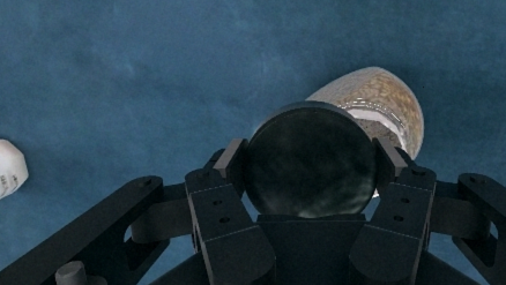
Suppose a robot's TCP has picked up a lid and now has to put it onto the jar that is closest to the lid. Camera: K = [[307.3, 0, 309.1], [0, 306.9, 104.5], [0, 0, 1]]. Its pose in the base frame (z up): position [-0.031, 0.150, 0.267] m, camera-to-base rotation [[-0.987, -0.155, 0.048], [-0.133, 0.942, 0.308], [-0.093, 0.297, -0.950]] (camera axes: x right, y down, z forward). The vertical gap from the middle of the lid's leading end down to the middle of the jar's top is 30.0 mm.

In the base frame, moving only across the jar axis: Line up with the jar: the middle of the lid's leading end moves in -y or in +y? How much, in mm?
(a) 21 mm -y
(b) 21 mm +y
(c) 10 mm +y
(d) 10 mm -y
c
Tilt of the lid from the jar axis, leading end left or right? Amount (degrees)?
6 deg left
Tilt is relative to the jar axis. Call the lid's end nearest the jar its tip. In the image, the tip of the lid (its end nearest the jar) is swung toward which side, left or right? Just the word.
left
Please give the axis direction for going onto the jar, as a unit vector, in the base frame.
[0.00, 0.00, -1.00]
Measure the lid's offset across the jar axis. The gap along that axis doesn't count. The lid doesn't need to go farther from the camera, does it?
Yes, it does.
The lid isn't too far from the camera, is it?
No, it isn't.
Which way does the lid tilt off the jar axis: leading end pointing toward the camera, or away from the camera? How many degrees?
4 deg away
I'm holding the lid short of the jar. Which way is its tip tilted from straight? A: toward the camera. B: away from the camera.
B
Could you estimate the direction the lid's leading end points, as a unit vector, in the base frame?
[0.09, 0.08, -0.99]
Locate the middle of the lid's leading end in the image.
(310, 161)
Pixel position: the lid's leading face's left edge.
(247, 161)
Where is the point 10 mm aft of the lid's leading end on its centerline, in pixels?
(310, 170)
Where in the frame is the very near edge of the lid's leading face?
(309, 100)
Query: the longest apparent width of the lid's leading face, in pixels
125
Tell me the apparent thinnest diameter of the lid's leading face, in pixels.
116
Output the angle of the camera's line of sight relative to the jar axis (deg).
28
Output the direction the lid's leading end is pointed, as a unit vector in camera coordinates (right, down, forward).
[-0.01, -0.23, 0.97]
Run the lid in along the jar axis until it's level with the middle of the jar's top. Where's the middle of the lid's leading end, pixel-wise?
(314, 137)
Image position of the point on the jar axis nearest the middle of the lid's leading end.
(363, 187)
